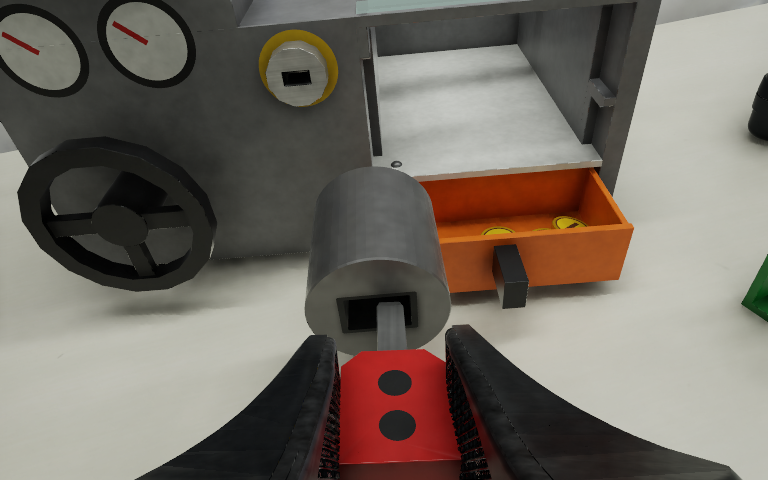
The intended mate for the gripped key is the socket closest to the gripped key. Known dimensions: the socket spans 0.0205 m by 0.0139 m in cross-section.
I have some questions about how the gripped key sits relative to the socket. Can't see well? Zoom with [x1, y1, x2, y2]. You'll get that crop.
[250, 110, 620, 480]
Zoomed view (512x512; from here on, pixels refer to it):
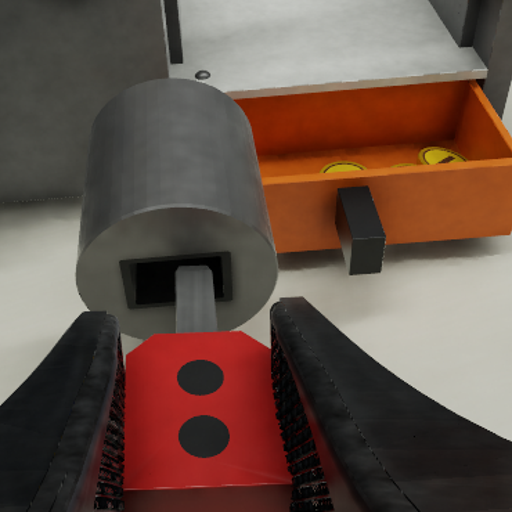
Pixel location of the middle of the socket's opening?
(177, 281)
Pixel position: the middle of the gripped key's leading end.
(193, 267)
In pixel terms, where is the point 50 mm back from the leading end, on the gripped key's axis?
(204, 466)
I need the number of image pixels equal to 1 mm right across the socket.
4.4
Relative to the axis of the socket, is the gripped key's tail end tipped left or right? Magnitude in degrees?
left, 1°
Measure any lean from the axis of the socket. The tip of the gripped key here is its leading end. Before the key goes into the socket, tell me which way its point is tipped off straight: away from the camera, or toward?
Away
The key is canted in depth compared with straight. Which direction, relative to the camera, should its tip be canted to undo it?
Toward the camera
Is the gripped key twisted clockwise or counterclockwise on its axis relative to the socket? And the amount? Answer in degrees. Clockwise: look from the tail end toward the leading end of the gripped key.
clockwise, 3°
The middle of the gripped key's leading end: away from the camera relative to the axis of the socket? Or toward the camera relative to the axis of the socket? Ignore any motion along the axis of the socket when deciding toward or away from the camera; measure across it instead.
toward
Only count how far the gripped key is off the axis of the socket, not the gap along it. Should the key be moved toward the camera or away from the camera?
away from the camera
